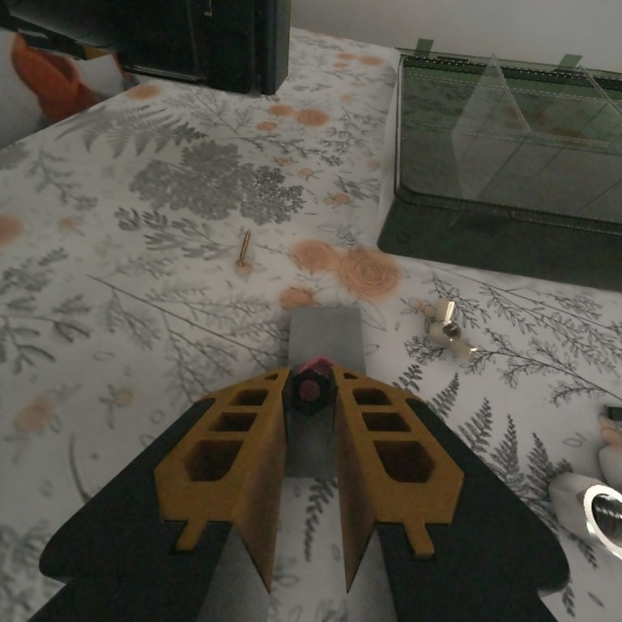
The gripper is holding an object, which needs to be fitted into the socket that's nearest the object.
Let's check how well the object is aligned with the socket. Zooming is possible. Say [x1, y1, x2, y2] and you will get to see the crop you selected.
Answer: [230, 330, 360, 460]
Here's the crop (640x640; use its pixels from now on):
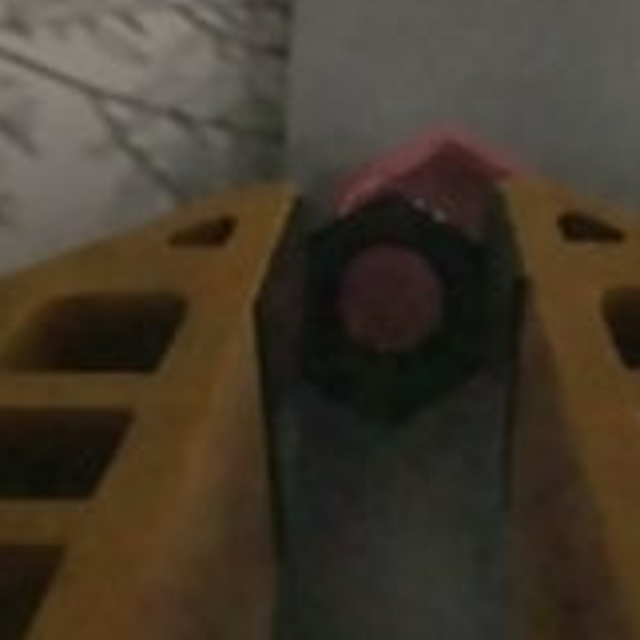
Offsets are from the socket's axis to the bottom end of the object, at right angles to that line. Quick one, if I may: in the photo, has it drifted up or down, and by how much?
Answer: Down, 4.0 mm
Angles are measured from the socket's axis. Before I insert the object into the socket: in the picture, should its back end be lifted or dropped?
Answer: Lifted
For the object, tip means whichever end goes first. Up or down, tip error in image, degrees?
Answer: Up 10°
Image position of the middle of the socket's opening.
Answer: [448, 256]
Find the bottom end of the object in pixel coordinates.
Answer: [391, 293]
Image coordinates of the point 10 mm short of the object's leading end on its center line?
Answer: [389, 306]
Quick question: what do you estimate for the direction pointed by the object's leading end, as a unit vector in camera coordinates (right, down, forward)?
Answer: [0.01, 0.26, 0.96]
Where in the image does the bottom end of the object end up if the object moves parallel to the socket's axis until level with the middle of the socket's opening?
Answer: [390, 297]
